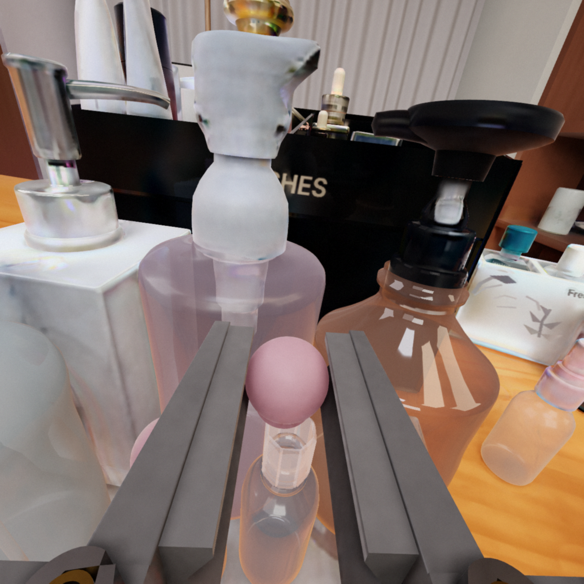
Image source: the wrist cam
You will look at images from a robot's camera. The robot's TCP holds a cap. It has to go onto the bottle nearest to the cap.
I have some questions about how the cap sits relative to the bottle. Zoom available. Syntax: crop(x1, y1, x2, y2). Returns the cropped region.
crop(160, 250, 380, 470)
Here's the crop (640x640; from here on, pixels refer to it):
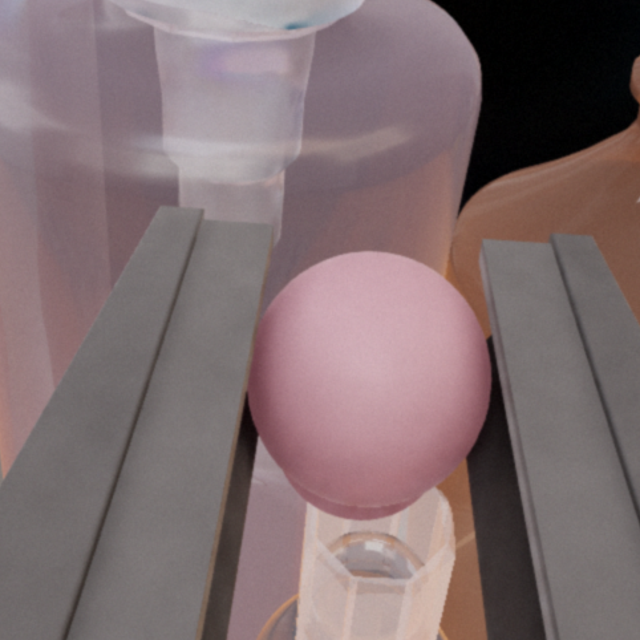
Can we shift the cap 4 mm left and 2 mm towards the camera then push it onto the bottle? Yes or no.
No. That move goes the wrong way. Swing the cap's top 13° away from the camera, pivoting on its lower end. Shift the cap 4 mm right and 2 mm towards the camera. Then guide it straight on.
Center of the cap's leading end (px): (360,436)
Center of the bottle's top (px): (381,518)
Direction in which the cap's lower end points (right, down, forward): [-0.09, 0.75, 0.66]
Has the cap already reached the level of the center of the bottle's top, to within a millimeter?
No
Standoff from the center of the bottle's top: 11 mm
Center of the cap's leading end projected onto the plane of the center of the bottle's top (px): (351,499)
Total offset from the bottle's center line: 4 mm
